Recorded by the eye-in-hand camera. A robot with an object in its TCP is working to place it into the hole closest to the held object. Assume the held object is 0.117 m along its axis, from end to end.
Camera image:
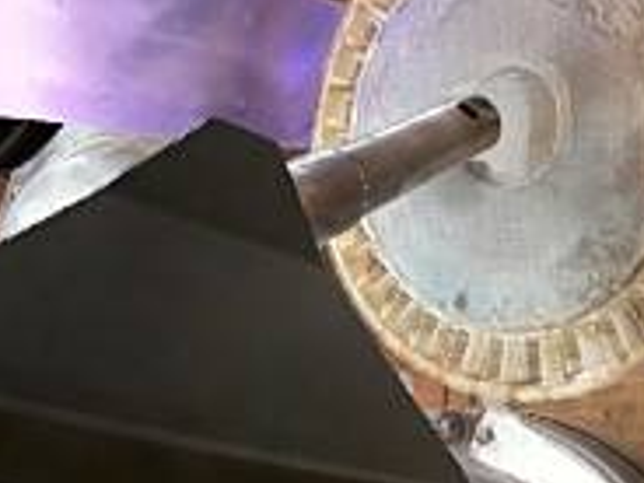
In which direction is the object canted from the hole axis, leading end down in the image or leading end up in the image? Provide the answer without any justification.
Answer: Up
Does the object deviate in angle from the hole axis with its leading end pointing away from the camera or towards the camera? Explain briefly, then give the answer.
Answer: Leading end at (474, 123)
50 mm back along its center line: (377, 168)
If it were straight, that would be at (328, 89)
The difference has a component of 52.6 px towards the camera
At about 3.78 px/mm, that's 52.6 / 3.78 = 13.9 mm
Its back end leans asin(13.9 / 50) = 16° that way, so its leading end points away from the camera
Answer: Away
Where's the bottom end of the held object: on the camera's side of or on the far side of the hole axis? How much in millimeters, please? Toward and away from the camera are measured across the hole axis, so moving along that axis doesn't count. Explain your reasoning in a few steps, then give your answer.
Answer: Leading end at (474, 123), hole at (508, 125)
Gap along the axis ≈ 3.6 mm
Pushed straight in, it lands at (483, 125)
Its miss has a component of 24.0 px away from the camera
Scale that way ≈ 3.49 px/mm
Offset = 24.0 / 3.49 = 6.9 mm
Answer: 6.9 mm to the far side
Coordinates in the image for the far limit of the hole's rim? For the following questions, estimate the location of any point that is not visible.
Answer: (462, 114)
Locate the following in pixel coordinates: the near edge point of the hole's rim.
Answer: (557, 137)
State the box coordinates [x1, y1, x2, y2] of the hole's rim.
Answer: [460, 67, 558, 184]
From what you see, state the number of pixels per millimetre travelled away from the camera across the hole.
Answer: 3.5
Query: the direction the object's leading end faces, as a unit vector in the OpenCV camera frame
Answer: [0.51, -0.25, 0.82]
